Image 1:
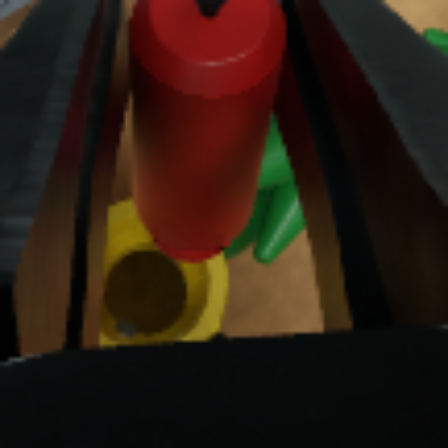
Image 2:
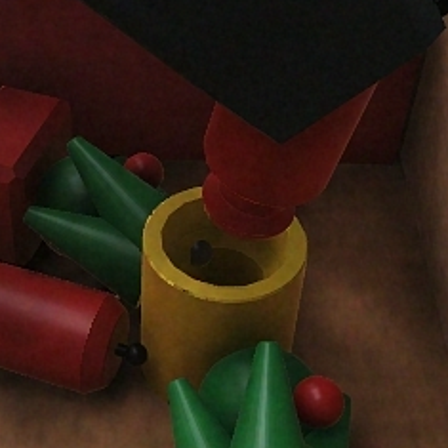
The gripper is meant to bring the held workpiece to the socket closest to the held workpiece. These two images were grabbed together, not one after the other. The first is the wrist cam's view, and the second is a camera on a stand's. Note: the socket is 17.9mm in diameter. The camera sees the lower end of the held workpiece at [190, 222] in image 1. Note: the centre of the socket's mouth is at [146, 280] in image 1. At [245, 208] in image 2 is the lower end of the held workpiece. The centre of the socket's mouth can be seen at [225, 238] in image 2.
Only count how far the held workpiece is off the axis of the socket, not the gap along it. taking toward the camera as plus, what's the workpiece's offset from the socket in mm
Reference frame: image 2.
+8.0 mm

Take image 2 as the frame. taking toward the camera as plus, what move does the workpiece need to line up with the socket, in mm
-8.0 mm

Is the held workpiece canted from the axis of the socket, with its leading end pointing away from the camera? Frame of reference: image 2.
yes

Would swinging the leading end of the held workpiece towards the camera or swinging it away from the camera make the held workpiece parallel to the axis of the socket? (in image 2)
towards

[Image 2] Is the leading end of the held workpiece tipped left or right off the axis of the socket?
left

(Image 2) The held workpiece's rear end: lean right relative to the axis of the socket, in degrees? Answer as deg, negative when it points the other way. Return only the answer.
11
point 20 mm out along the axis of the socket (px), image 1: [147, 259]
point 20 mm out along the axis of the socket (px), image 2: [235, 131]
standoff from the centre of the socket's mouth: 13.7 mm
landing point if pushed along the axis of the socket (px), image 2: [237, 280]
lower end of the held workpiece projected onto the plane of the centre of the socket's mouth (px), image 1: [186, 239]

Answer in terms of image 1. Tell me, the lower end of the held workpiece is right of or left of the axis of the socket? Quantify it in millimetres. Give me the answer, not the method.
right, 6.0 mm

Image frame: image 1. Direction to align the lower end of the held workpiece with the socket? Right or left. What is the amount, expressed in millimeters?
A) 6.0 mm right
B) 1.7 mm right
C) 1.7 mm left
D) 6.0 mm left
D
